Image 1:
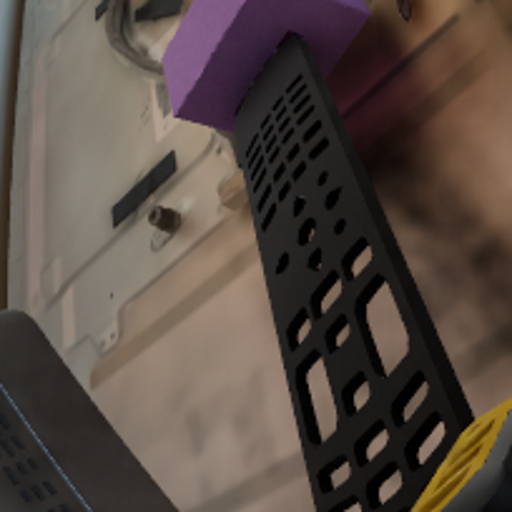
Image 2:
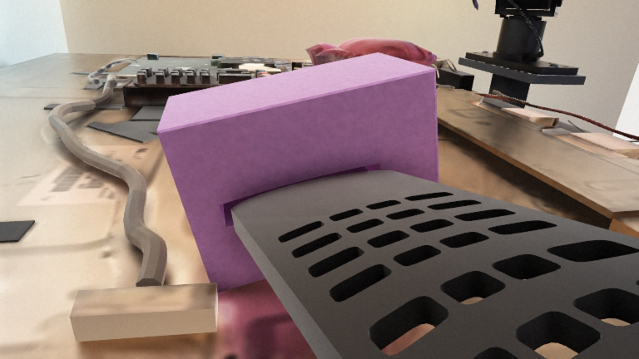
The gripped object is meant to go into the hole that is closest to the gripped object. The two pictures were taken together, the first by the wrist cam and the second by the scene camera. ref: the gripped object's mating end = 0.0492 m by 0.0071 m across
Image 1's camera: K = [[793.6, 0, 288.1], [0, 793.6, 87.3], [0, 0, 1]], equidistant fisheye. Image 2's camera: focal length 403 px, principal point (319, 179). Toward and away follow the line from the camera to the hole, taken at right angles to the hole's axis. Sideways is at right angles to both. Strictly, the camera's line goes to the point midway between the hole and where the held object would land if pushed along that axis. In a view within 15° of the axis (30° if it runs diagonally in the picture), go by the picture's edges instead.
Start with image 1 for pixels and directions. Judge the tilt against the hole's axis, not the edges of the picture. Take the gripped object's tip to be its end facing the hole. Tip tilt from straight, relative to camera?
14.4° away from the camera.
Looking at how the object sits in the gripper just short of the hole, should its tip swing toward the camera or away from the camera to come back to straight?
Its tip should swing 14.4° toward the camera.
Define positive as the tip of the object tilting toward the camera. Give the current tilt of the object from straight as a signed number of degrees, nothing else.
-14.4
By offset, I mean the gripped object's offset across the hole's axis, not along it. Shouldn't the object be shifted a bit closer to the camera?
No
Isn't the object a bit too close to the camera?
Yes
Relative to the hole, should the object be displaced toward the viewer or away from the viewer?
Away from the viewer
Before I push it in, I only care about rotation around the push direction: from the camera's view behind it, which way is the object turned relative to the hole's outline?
Clockwise
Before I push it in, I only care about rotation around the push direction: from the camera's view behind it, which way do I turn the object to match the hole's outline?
Counterclockwise
